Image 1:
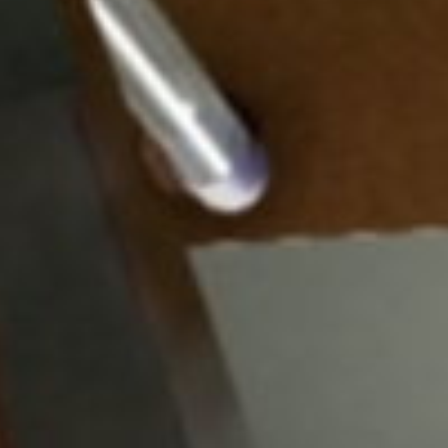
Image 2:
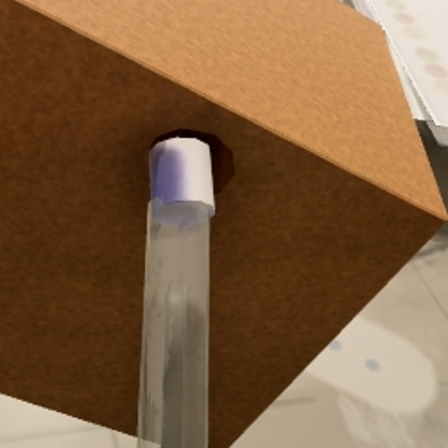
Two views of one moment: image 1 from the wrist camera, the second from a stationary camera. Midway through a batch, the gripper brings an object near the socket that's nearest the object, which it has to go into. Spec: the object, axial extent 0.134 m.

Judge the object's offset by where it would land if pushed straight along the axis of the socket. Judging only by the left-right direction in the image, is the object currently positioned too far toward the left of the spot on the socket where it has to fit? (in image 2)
Yes
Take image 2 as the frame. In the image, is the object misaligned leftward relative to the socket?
Yes
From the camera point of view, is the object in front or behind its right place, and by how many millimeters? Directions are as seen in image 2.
In front, 4 mm
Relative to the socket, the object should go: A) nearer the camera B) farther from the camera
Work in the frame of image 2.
B
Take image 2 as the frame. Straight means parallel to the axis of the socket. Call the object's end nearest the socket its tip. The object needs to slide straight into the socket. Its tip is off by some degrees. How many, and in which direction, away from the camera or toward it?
24.4 degrees, toward the camera.
